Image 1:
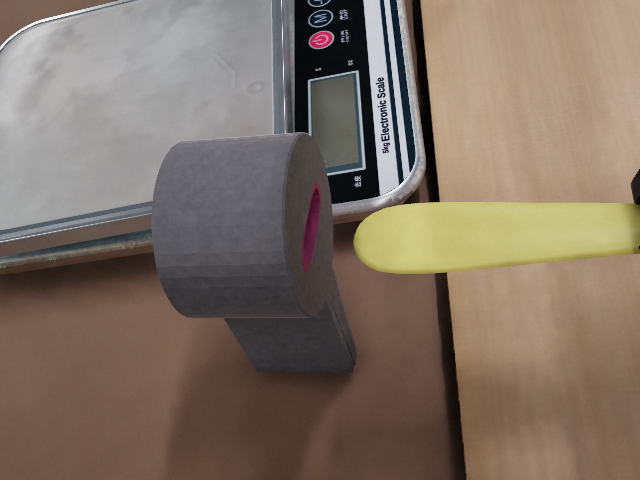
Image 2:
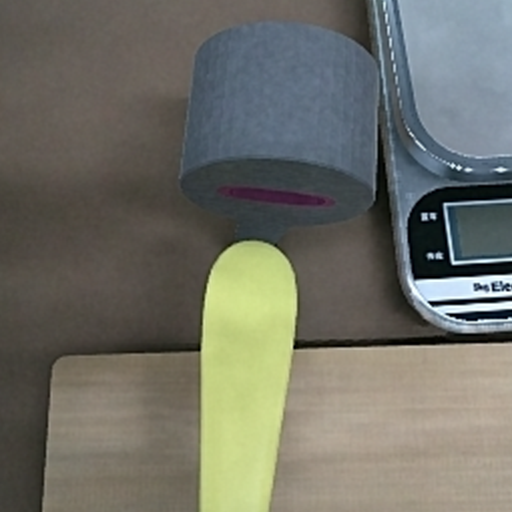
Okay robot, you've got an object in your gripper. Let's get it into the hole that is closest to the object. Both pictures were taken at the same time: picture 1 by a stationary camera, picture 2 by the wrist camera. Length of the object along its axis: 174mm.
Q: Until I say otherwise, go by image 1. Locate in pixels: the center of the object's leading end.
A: (354, 239)
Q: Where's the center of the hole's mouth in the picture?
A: (312, 224)
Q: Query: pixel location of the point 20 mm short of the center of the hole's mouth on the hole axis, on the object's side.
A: (383, 222)
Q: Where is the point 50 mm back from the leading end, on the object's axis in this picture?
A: (546, 232)
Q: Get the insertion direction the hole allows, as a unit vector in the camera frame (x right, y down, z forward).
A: [-0.97, 0.03, 0.25]
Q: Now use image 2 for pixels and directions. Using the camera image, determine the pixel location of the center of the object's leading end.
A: (256, 241)
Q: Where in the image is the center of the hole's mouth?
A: (277, 196)
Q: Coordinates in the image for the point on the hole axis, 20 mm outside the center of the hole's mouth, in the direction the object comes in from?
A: (271, 270)
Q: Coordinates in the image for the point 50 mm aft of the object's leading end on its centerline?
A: (238, 442)
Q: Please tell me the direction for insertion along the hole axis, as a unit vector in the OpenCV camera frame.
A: [0.07, -0.96, 0.28]
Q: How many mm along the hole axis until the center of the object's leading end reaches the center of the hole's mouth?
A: 12.1 mm
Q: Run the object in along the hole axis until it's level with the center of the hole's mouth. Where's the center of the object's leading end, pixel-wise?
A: (260, 197)
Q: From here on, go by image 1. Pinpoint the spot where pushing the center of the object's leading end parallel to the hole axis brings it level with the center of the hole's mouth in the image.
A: (311, 241)
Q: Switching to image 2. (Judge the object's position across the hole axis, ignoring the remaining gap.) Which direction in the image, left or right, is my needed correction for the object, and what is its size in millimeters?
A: Right, 4.4 mm
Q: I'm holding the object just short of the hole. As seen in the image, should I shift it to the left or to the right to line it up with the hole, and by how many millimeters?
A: To the right, 4.4 mm
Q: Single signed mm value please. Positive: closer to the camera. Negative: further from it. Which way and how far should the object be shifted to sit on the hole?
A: 1.6
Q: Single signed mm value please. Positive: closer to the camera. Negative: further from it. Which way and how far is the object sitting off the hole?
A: -1.6
